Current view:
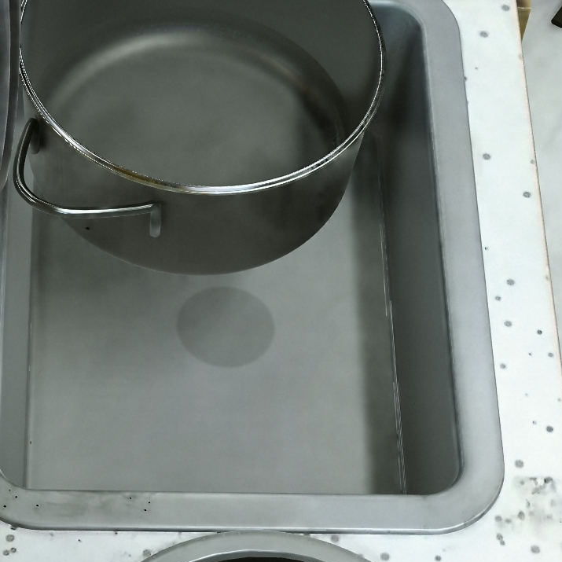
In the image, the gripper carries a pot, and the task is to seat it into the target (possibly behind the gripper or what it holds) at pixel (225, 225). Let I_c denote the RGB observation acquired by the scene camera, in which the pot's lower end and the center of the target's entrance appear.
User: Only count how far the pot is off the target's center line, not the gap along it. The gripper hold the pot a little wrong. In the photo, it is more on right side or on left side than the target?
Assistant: Left side

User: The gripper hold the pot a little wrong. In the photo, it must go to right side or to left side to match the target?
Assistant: Right side

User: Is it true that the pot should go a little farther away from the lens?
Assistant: No
